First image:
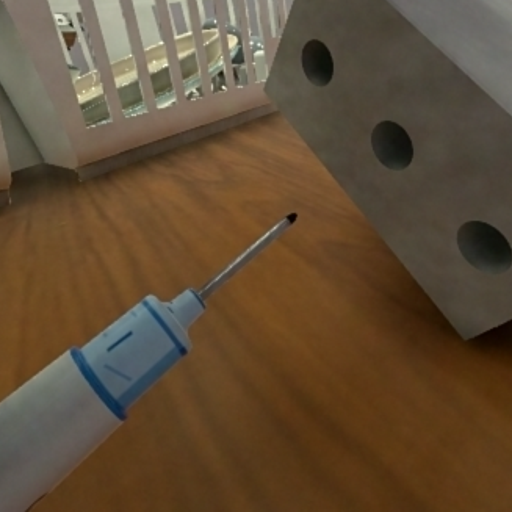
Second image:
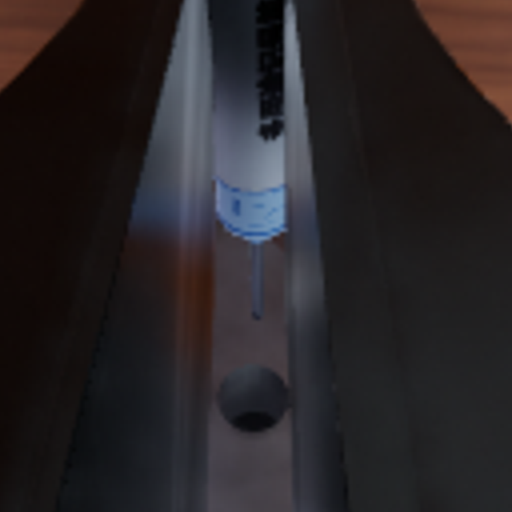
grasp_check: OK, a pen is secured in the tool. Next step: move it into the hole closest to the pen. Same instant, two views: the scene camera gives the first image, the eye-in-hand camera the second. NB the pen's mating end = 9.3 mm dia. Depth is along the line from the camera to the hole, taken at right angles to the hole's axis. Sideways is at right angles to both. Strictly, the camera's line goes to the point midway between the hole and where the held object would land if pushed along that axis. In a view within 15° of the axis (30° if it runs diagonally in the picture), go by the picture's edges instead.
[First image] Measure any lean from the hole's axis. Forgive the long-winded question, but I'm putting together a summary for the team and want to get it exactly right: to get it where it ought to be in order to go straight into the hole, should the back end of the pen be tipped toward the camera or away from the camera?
Toward
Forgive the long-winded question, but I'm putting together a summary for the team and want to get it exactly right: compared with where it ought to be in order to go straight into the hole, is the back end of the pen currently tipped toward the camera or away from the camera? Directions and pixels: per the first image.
Away
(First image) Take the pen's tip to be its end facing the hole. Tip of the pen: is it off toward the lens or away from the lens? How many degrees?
Toward the lens, 5.5°
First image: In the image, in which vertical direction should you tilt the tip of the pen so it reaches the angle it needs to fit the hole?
Down
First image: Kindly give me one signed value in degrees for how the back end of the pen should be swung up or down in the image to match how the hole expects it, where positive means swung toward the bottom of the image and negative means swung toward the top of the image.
-11.1°
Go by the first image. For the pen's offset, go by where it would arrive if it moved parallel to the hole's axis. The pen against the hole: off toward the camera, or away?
away
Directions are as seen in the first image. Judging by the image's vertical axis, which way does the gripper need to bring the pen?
Up
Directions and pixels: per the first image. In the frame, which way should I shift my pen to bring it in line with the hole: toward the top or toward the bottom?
top
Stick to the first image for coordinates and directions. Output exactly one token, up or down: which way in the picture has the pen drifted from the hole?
down
